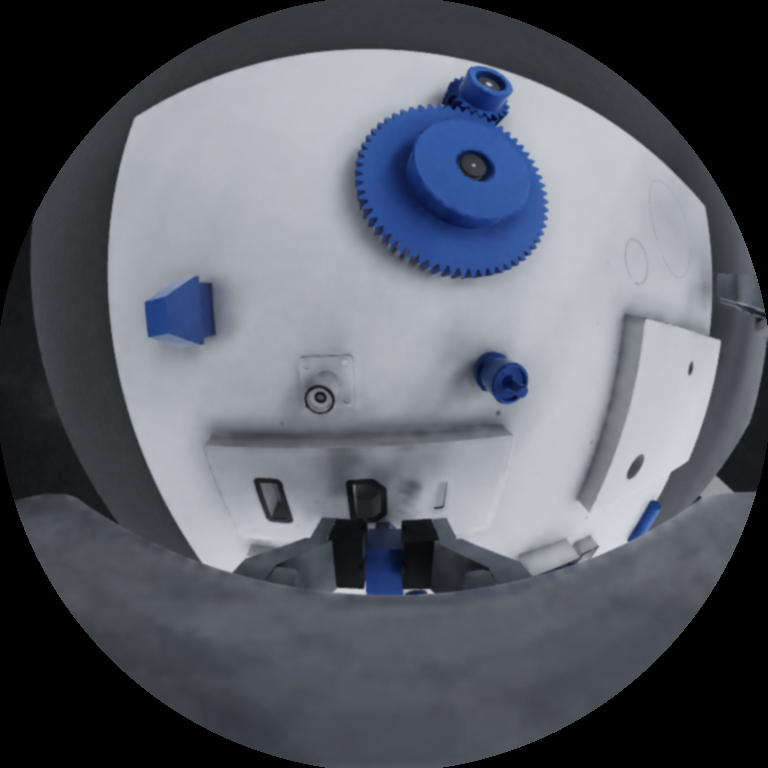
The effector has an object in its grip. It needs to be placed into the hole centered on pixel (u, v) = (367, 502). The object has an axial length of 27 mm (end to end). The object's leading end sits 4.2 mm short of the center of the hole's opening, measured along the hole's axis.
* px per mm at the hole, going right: 2.7
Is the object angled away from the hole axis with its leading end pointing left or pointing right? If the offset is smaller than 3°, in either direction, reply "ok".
right
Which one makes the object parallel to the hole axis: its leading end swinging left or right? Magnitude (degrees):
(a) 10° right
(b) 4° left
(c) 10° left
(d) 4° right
b
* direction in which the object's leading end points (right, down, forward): [0.02, 0.12, 0.99]
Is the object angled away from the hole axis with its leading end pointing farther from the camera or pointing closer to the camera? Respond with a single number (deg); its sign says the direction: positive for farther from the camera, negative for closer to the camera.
25
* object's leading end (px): [386, 541]
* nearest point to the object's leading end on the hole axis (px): [367, 510]
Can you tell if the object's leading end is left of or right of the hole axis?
right
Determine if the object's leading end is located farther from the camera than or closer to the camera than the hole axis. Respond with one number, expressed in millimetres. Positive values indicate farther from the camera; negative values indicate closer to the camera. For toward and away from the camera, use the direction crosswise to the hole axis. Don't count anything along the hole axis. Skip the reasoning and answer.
19.1
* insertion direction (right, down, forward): [-0.07, -0.31, 0.95]
